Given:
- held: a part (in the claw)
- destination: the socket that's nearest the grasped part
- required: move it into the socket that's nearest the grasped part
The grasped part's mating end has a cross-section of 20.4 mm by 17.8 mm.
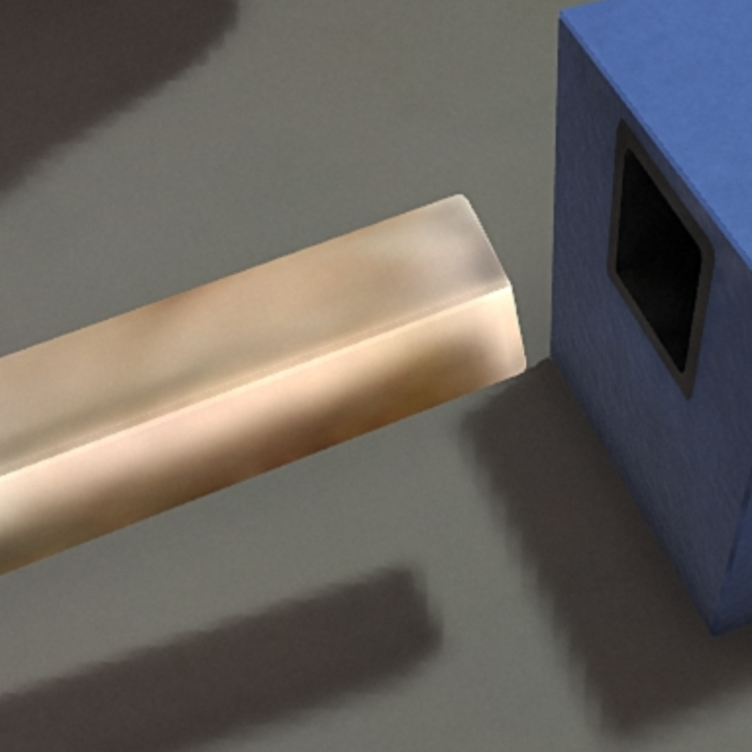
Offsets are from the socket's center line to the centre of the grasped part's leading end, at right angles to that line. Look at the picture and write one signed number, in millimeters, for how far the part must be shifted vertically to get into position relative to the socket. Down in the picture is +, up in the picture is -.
+3.6 mm

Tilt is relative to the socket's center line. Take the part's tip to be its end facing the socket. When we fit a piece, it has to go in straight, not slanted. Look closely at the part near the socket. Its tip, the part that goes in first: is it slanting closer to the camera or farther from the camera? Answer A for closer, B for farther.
A

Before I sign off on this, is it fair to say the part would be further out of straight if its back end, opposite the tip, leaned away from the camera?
Yes

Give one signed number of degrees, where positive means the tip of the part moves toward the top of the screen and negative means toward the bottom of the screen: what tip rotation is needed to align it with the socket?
-4

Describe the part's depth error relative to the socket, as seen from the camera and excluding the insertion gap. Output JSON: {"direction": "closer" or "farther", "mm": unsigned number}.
{"direction": "closer", "mm": 4.9}
